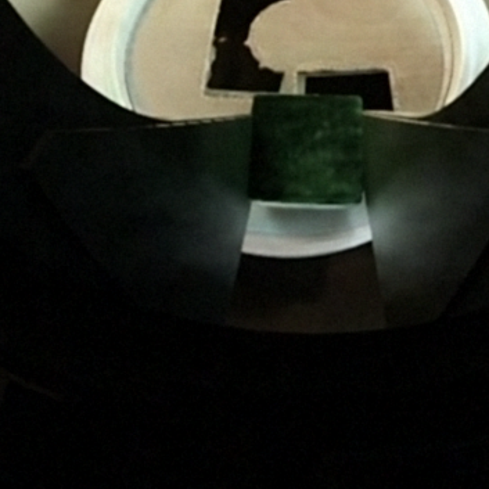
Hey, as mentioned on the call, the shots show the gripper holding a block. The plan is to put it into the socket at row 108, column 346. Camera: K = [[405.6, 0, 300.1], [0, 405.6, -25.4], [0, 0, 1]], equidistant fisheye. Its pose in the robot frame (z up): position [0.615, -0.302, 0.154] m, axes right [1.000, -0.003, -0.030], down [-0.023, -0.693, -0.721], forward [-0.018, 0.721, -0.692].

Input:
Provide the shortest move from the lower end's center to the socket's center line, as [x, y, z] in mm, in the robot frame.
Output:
[14.0, 24.8, 0.0]

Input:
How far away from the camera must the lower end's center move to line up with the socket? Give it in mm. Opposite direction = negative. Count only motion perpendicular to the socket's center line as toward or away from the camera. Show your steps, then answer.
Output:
Lower end at (309, 163), socket at (346, 108)
Gap along the axis ≈ 9.3 mm
Pushed straight in, it lands at (309, 172)
Its miss has a component of 66.3 px toward the camera
Scale that way ≈ 2.53 px/mm
Offset = 66.3 / 2.53 = 26.2 mm
Answer: 26.2

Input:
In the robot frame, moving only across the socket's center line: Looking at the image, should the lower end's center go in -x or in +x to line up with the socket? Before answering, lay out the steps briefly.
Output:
Move right ≈ 11.3 mm, along [0.99, -0.11, 0.00]
Move away from the camera ≈ 26.2 mm, along [0.11, 0.99, 0.00]
x: 11.3 × 0.99 + 26.2 × 0.11 = 14.1 mm
Answer: +x

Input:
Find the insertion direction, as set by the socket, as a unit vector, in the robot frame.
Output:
[0.00, 0.00, -1.00]

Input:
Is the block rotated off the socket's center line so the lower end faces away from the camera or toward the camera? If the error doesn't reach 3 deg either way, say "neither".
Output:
Away

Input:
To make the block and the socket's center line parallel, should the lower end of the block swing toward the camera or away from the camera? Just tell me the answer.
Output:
Toward

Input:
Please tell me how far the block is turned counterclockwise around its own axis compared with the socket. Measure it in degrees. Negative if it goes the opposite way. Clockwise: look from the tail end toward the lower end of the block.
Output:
-3
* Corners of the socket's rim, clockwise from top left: (296, 71), (388, 68), (400, 147), (296, 152)
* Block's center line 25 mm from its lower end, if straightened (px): (308, 133)
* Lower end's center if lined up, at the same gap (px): (347, 96)
